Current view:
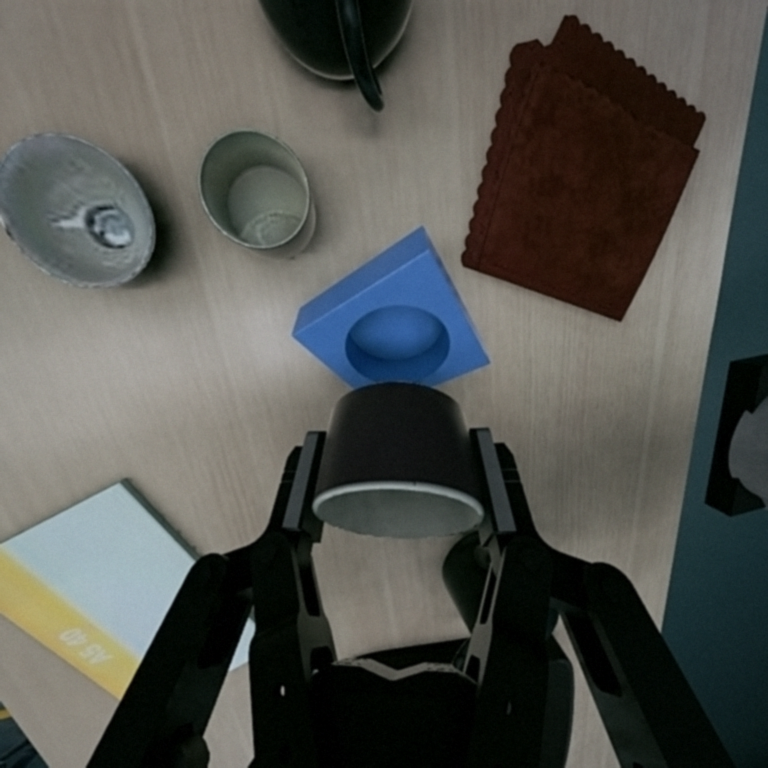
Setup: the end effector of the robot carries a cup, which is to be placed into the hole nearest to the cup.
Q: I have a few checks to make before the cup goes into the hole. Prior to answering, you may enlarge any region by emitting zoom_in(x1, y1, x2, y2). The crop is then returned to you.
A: zoom_in(180, 180, 610, 610)
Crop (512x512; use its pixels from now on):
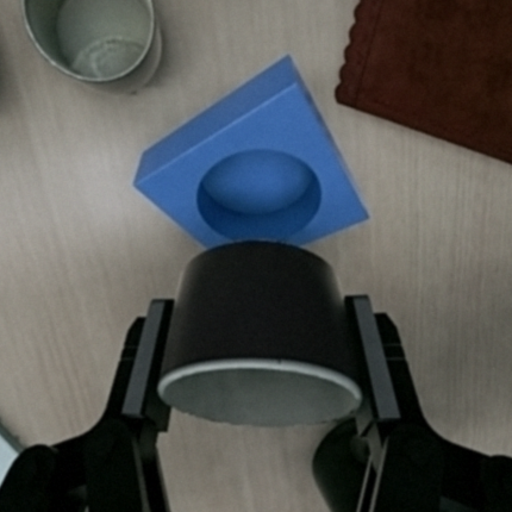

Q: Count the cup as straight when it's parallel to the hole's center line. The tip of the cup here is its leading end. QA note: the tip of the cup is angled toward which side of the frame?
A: Right

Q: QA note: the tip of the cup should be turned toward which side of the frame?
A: Left

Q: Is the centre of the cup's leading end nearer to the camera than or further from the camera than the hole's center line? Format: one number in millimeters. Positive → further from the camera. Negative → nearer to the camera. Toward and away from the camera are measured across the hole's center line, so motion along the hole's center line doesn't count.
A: -9.2

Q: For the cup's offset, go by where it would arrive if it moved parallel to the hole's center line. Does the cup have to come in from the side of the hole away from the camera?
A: No

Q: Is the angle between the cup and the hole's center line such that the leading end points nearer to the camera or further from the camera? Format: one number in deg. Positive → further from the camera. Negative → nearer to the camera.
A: 0

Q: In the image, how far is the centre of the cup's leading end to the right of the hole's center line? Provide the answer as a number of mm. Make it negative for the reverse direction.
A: -2.1
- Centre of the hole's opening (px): (258, 202)
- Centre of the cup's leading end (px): (258, 286)
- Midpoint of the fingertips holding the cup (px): (258, 314)
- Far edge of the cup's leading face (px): (261, 321)
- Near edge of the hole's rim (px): (256, 149)
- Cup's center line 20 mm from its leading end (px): (257, 337)
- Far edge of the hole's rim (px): (260, 243)
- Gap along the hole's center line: 55.3 mm
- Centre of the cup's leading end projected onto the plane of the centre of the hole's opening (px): (253, 188)
